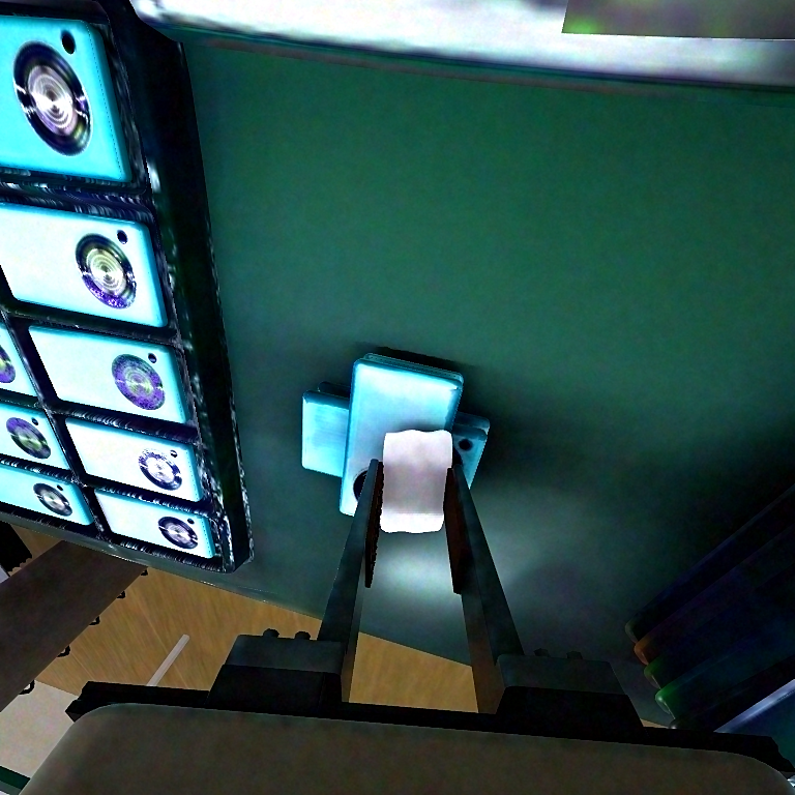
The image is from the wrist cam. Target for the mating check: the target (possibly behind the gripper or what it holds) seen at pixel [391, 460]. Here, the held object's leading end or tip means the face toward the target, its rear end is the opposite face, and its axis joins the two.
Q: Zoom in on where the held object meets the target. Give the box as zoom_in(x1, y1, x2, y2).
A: zoom_in(310, 340, 640, 670)
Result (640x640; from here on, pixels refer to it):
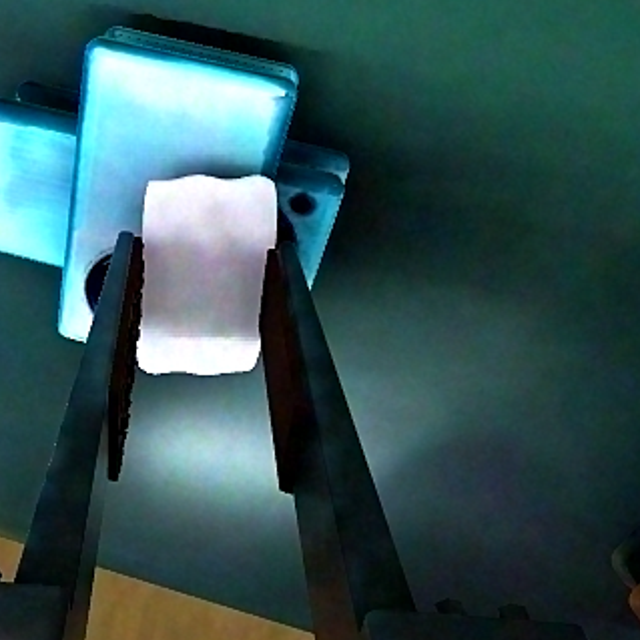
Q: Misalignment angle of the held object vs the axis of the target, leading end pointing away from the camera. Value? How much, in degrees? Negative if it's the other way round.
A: 8
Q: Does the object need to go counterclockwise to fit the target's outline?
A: No
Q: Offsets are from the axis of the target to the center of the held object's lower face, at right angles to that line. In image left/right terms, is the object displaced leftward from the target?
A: No
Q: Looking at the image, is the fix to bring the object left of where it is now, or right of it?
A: The fix is to bring it left.
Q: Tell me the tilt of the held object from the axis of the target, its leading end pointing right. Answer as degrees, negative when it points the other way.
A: -7
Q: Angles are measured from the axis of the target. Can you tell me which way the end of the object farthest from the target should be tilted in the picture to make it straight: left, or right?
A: Left
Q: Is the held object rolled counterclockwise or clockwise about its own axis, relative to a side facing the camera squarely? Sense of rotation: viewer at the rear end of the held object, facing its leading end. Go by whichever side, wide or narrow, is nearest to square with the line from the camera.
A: clockwise
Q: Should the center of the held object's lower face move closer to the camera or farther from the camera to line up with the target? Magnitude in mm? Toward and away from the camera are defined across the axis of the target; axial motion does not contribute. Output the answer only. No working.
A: 0.5 mm closer
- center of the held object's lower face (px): [205, 275]
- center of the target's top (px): [158, 233]
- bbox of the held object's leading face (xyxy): [138, 172, 274, 367]
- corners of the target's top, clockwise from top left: [85, 45], [295, 91], [214, 380], [57, 337]
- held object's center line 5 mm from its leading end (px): [205, 286]
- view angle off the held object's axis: 34°
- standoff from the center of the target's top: 11.0 mm
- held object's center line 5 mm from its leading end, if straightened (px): [202, 288]
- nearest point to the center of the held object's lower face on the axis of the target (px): [149, 258]
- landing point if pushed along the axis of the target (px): [210, 250]
